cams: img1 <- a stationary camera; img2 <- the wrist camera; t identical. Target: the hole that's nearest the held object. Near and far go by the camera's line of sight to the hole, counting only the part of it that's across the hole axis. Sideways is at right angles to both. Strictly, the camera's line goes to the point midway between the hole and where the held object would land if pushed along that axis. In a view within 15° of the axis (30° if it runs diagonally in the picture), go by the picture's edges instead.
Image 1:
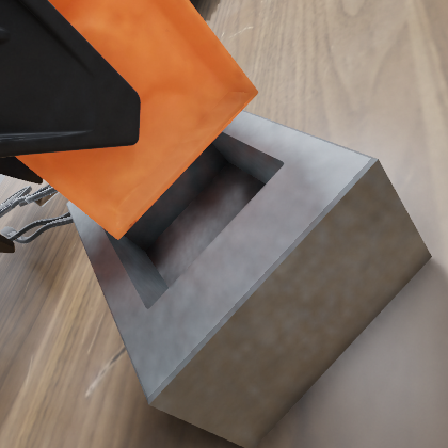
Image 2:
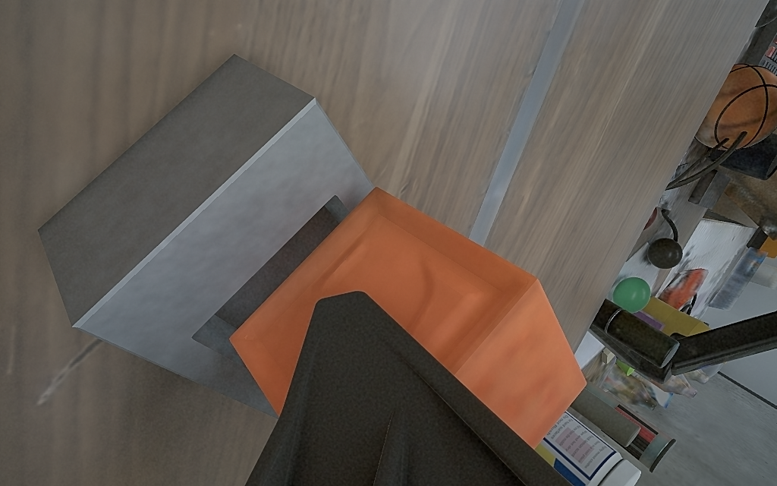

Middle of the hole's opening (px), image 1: (171, 193)
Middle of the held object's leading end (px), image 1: (154, 142)
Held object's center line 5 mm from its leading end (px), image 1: (144, 132)
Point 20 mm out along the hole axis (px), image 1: (134, 158)
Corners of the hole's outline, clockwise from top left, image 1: (187, 115), (285, 163), (147, 310), (95, 214)
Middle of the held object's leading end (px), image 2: (356, 309)
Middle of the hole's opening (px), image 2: (314, 306)
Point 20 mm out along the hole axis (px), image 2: (350, 344)
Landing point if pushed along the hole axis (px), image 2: (327, 280)
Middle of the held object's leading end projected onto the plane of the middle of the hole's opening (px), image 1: (182, 170)
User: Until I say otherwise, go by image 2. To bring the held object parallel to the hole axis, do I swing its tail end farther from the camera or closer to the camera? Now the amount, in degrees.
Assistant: Farther, 6.1 degrees
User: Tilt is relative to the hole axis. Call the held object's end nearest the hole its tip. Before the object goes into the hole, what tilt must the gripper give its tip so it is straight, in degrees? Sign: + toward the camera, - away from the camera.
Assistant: +6.1°
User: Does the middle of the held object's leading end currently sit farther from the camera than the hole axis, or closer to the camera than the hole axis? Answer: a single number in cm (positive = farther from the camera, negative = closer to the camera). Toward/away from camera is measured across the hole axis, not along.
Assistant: -0.46
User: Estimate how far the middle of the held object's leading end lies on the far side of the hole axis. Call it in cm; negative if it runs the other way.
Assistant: -0.46
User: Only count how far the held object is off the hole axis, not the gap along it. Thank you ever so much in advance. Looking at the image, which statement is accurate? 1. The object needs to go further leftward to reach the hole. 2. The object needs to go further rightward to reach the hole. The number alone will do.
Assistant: 1
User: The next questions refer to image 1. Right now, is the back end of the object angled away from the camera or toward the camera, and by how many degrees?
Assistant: Away from the camera, 6.1 degrees
